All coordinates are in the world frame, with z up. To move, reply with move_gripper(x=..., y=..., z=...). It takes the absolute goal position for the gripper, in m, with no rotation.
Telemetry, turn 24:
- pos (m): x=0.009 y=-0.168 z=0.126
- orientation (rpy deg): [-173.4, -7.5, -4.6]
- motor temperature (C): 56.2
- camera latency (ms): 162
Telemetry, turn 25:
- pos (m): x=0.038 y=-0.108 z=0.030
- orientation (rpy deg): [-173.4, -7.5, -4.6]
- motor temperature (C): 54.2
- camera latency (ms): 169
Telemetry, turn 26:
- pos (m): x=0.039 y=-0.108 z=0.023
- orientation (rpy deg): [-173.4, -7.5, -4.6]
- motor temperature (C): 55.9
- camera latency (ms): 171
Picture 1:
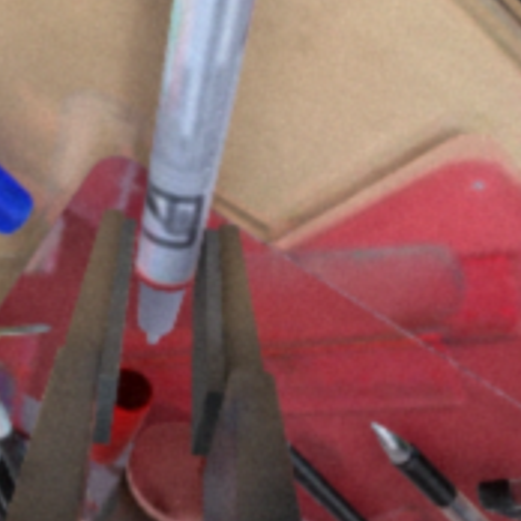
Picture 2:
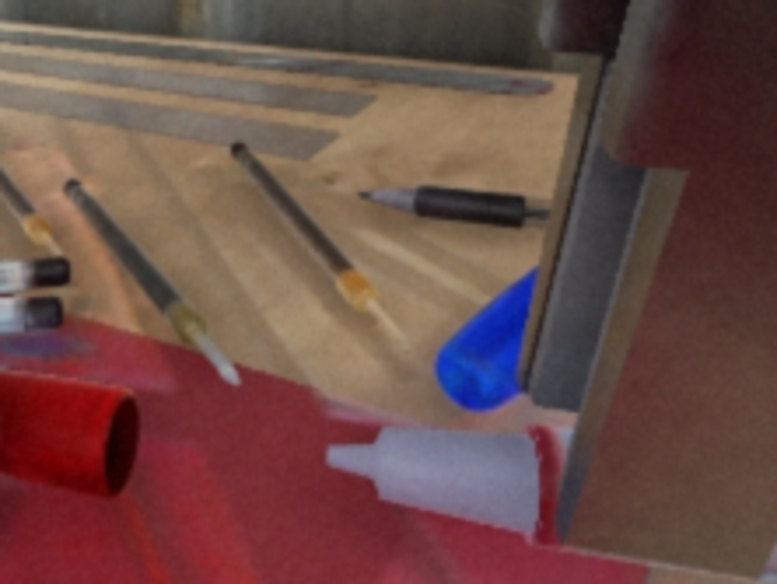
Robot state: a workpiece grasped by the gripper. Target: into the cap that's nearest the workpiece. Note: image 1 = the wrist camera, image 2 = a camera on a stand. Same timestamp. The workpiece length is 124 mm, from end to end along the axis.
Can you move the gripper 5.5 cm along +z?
move_gripper(x=0.039, y=-0.108, z=0.078)
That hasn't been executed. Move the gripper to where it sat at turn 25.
move_gripper(x=0.038, y=-0.108, z=0.030)
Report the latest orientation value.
[-173.4, -7.5, -4.6]
